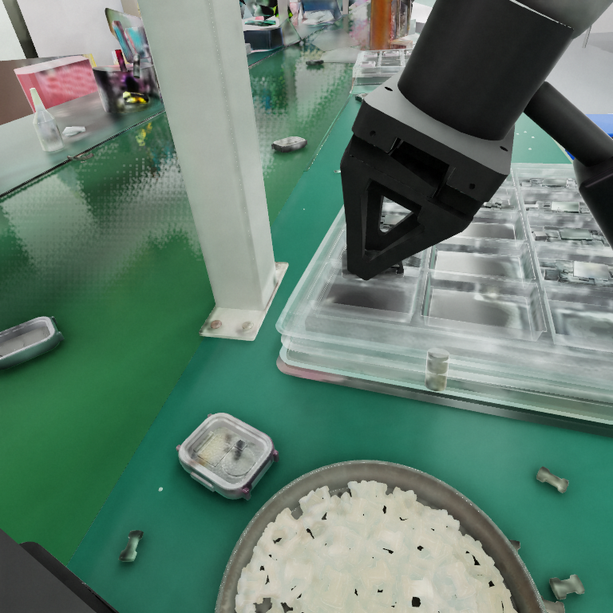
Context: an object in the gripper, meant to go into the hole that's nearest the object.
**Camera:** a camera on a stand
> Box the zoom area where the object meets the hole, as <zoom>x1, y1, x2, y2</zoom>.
<zoom>240, 170, 460, 390</zoom>
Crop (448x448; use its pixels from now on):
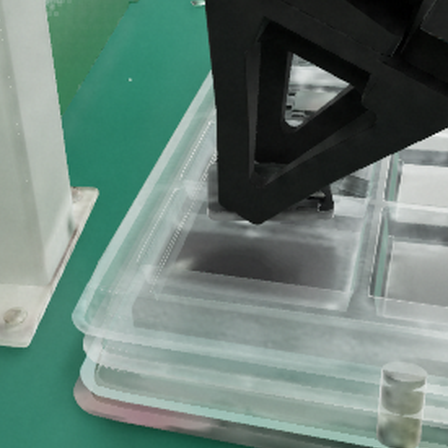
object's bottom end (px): (268, 195)
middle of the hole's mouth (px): (257, 234)
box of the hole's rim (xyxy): [138, 186, 369, 293]
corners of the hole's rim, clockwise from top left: (178, 186), (369, 207), (352, 293), (138, 263)
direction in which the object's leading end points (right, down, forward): [0.05, 0.79, 0.61]
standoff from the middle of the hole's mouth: 9.5 mm
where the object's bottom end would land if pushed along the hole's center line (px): (267, 220)
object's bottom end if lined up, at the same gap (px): (257, 209)

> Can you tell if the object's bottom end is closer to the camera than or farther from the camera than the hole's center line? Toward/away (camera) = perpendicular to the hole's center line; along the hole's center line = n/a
farther

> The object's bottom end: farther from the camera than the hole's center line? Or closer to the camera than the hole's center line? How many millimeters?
farther, 8.4 mm

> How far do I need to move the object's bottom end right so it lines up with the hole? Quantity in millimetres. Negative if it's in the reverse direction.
-3.1

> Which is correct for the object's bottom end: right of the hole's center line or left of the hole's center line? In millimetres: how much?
right, 3.1 mm

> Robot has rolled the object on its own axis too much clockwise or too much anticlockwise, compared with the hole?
anticlockwise

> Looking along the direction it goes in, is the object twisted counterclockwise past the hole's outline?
Yes.

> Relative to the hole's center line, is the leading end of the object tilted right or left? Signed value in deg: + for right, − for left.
-1
